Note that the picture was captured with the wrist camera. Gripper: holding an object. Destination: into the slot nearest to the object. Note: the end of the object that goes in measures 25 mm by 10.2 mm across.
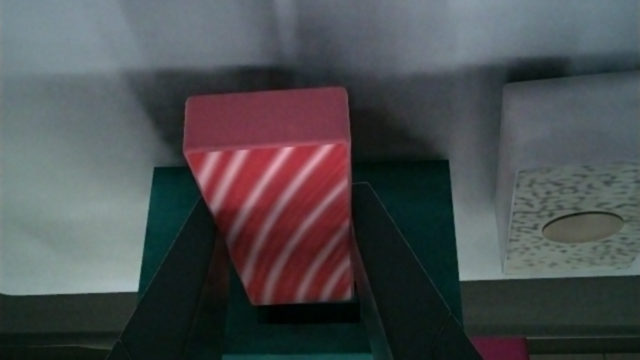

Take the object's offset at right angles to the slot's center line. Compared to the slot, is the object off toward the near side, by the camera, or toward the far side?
Toward the far side, 3 mm.

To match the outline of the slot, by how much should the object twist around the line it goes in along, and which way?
Clockwise, 3°.

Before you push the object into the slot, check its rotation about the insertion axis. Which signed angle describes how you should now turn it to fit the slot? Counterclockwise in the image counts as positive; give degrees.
-3°

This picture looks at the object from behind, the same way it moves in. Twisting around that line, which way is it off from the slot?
Counterclockwise.
